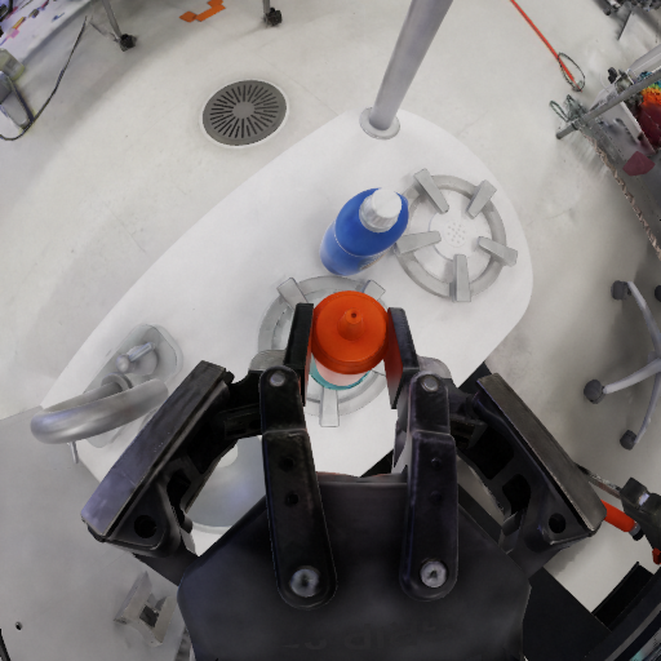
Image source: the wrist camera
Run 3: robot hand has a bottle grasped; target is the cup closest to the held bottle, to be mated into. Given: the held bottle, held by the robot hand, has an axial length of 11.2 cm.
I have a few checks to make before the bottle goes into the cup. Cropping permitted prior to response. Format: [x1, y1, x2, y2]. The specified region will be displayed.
[260, 310, 450, 500]
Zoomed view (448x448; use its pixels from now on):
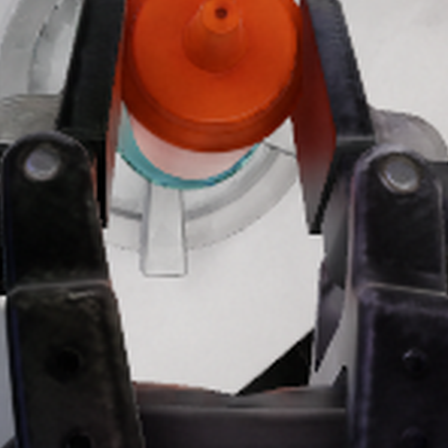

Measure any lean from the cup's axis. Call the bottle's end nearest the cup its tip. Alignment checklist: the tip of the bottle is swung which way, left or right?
right

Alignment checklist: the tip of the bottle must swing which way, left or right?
left

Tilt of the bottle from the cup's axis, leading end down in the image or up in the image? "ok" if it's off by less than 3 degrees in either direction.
Down
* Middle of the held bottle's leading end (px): x=193, y=117
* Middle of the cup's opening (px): x=188, y=110
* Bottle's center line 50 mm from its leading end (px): x=201, y=86
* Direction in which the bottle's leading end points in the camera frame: [0.00, 0.22, 0.98]

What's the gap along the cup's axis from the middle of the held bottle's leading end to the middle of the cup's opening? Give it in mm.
Hard to tell from nearly end-on: roughly 0 to 19 mm. A side view would help.
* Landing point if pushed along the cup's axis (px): x=187, y=111
